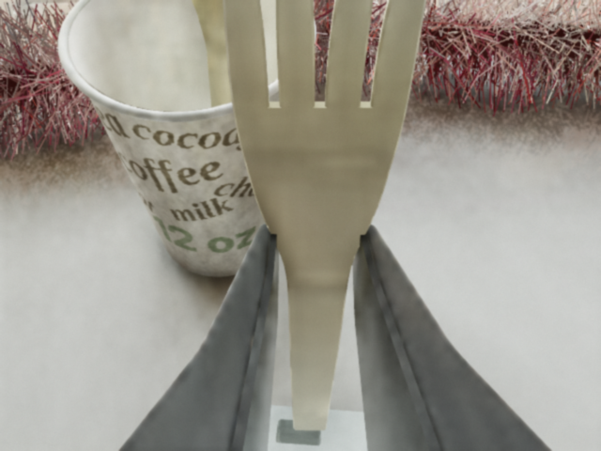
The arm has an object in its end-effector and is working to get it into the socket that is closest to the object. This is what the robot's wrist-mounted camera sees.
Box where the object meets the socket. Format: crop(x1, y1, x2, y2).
crop(260, 341, 370, 451)
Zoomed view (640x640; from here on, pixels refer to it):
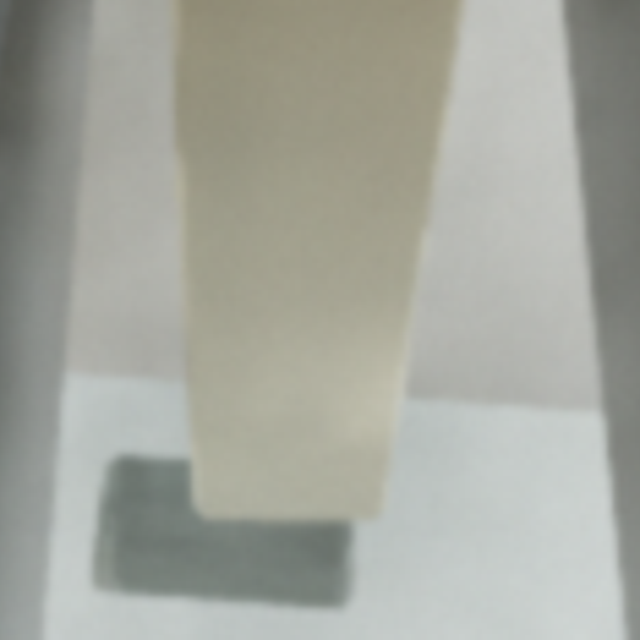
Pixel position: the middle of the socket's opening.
[225, 529]
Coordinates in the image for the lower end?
[290, 489]
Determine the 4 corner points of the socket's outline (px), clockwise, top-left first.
[103, 451], [359, 470], [351, 611], [89, 591]
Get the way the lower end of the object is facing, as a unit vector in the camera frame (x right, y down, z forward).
[0.00, 0.58, 0.82]
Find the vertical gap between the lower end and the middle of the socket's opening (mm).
20.3 mm
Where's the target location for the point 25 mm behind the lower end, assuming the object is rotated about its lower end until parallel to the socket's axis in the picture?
[297, 301]
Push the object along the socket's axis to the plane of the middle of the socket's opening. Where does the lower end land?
[284, 613]
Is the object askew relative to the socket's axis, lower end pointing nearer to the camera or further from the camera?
further
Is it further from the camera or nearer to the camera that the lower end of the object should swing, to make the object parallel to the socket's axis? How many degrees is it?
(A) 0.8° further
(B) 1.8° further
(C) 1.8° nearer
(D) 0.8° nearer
C
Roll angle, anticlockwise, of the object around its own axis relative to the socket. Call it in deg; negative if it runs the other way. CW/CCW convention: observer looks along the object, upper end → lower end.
+4.0
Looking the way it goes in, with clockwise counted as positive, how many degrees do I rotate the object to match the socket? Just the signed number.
+4.0
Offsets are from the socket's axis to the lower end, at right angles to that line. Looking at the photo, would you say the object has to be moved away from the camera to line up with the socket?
Yes
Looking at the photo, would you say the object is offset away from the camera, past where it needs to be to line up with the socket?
No
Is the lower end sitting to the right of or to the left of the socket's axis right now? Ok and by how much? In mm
right, 3.4 mm
